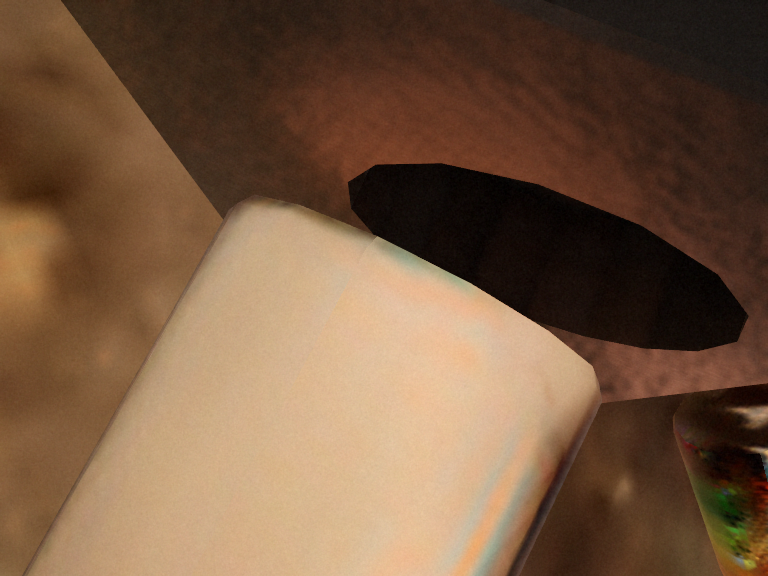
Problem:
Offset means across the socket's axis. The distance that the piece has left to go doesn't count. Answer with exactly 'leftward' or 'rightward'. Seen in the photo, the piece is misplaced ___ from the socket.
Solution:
leftward
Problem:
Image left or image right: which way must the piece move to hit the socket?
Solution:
Image right
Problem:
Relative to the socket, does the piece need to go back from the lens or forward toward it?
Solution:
Back from the lens, 9.1 mm.
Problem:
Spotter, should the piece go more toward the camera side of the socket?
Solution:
No
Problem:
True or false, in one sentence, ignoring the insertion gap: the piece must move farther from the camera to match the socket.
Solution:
True, it must move farther from the camera.
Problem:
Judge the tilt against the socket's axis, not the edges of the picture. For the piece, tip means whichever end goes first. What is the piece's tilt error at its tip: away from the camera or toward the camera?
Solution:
The tip is off by 3° toward the camera.
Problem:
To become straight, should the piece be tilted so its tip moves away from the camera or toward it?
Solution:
It should be tilted so its tip moves away from the camera.
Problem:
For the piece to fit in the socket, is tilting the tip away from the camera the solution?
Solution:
Yes
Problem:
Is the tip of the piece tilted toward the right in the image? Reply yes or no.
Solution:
yes
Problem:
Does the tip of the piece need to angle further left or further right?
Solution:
Further left
